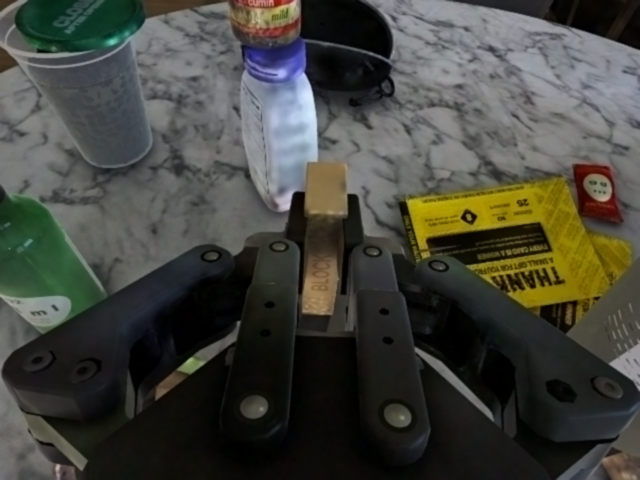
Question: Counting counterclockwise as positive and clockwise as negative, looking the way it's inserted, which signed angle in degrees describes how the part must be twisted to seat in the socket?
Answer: -13°
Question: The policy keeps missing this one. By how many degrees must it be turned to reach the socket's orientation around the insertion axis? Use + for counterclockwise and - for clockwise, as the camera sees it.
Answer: -13°
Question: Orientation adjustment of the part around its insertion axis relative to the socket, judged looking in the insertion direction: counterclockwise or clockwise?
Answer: clockwise
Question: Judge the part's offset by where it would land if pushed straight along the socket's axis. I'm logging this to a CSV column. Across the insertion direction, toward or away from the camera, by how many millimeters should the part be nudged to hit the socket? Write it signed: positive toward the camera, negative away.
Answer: -14.0
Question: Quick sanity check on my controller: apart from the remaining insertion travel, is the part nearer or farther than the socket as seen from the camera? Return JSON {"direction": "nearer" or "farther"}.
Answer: {"direction": "nearer"}
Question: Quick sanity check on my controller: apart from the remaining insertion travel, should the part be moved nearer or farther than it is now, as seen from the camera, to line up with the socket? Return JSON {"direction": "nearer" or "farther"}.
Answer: {"direction": "farther"}
